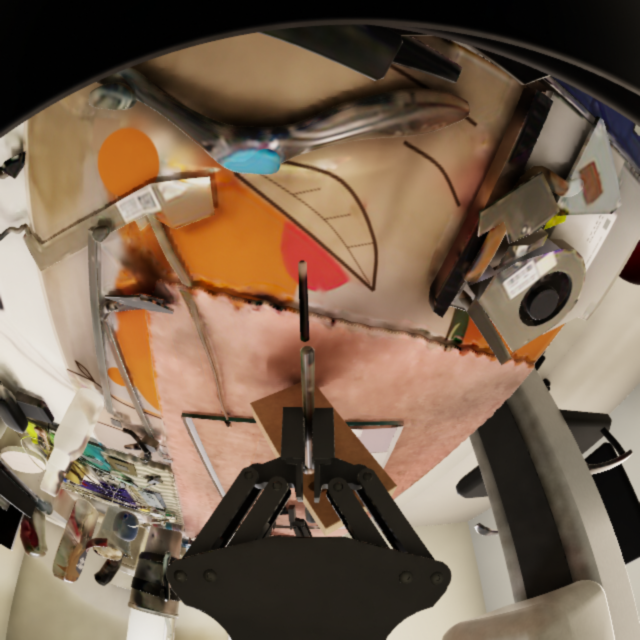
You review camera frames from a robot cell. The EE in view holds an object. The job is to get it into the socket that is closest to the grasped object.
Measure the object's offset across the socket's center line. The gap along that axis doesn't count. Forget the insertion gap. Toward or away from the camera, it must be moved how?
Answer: Away from the camera
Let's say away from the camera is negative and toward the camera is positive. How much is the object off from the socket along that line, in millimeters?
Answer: +4 mm
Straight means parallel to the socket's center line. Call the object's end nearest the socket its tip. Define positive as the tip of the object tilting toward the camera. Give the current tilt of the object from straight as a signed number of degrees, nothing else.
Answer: 2
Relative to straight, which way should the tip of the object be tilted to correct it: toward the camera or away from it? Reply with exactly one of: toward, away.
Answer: away
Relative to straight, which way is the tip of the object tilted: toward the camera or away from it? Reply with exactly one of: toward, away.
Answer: toward
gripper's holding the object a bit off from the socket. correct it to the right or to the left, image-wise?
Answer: to the right
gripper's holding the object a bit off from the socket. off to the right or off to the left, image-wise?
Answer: to the left
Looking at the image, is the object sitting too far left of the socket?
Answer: Yes
